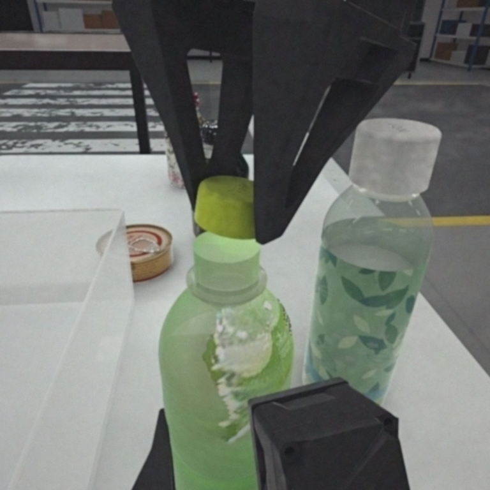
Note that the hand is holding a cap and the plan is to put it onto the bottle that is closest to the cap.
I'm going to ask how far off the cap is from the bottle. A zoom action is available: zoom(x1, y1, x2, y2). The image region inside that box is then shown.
zoom(140, 150, 290, 300)
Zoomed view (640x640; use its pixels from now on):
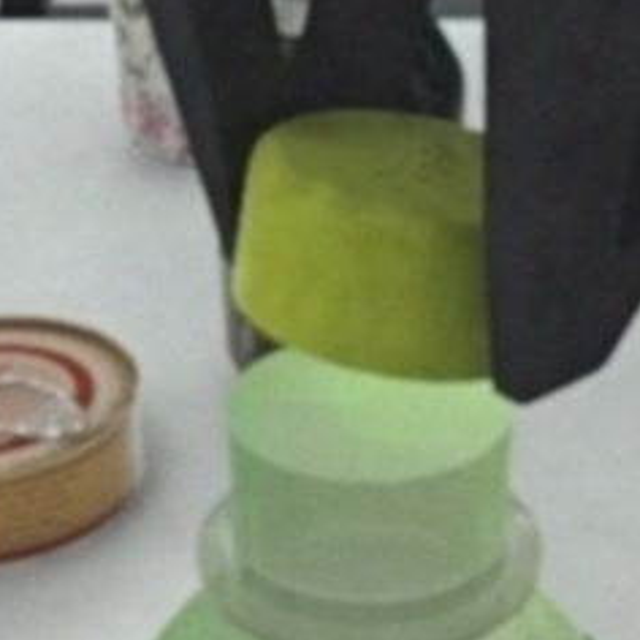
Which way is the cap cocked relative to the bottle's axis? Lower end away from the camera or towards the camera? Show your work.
If it were straight, the cap would be seen about 63° from end-on
It's seen about 66° from end-on
Its top leans 66 - 63 = 3° away from the camera, so its lower end points towards the camera
Answer: towards
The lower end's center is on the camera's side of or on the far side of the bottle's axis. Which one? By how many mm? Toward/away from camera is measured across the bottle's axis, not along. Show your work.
Lower end at (397,305), bottle at (369,402)
Gap along the axis ≈ 5.6 mm
Pushed straight on, it lands at (397,358)
Its miss has a component of 43.1 px away from the camera
Scale that way ≈ 5.45 px/mm
Offset = 43.1 / 5.45 = 7.9 mm
Answer: 7.9 mm to the far side
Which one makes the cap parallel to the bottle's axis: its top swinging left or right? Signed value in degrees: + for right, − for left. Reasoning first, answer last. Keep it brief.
Lower end at (397,305)
10 mm back along its center line: (414,203)
If it were straight, that would be at (397,204)
The difference has a component of 17.8 px right
At about 11.23 px/mm, that's 17.8 / 11.23 = 1.6 mm
Its top leans asin(1.6 / 10) = 9° that way, so its lower end points left
Answer: -9
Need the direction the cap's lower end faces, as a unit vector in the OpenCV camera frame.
[-0.17, 0.87, 0.45]
